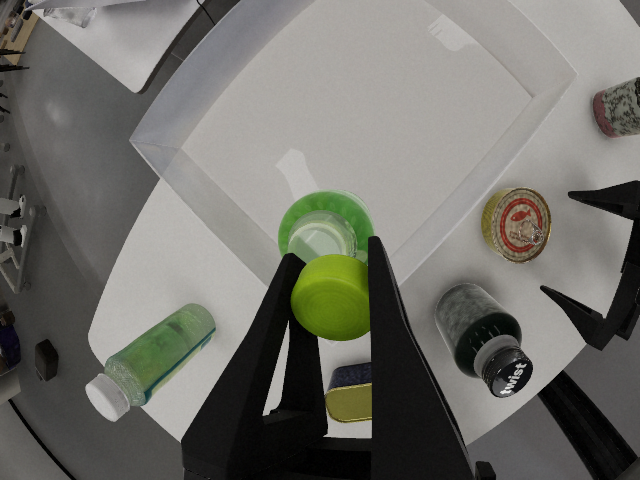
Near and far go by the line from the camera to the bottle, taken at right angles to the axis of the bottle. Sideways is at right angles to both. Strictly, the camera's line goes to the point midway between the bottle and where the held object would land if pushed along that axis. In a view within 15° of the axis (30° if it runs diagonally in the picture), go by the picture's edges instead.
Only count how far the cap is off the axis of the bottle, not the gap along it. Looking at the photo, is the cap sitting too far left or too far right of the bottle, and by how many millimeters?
Too far right, 15.3 mm
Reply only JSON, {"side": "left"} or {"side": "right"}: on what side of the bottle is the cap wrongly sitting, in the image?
{"side": "right"}
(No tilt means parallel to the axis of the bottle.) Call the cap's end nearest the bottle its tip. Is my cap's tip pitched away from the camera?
No.
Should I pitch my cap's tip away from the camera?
Yes.
